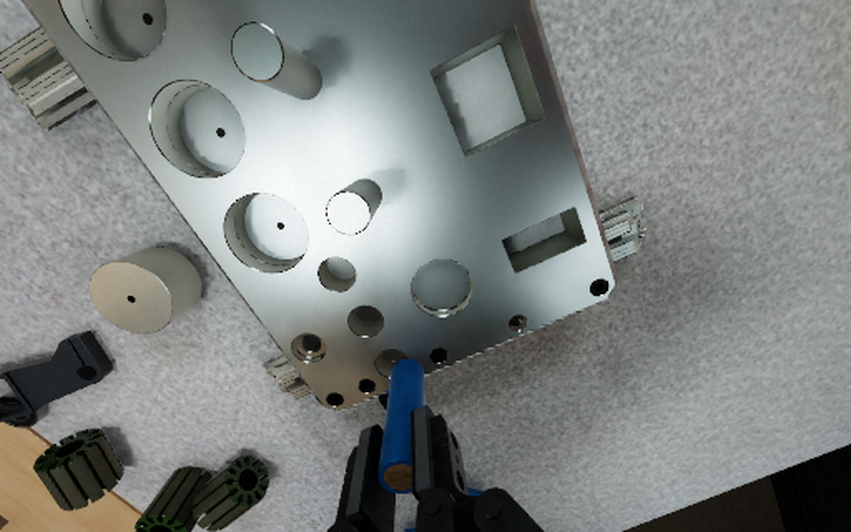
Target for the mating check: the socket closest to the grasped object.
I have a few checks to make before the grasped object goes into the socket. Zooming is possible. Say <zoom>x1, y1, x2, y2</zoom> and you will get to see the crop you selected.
<zoom>310, 310, 480, 480</zoom>
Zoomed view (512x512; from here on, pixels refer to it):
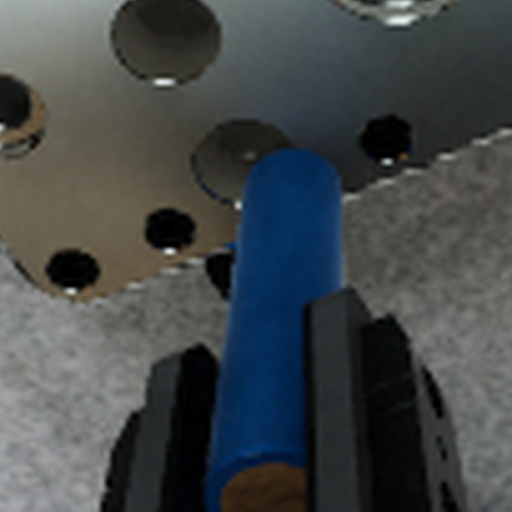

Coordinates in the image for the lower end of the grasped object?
(293, 187)

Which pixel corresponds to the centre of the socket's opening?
(244, 163)

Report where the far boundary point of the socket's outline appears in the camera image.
(242, 204)

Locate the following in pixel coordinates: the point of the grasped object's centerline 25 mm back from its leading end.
(287, 284)

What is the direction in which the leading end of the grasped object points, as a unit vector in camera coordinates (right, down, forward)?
[-0.01, -0.34, 0.94]

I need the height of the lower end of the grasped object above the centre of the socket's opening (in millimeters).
2

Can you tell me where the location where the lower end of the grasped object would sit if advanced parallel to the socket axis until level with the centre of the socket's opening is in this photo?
(293, 180)

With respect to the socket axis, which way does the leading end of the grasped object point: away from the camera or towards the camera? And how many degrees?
0.1° away

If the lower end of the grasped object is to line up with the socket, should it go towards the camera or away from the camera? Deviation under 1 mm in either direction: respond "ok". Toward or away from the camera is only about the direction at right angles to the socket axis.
Towards

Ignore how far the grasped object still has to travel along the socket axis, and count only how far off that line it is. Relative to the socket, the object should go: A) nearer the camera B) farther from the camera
A
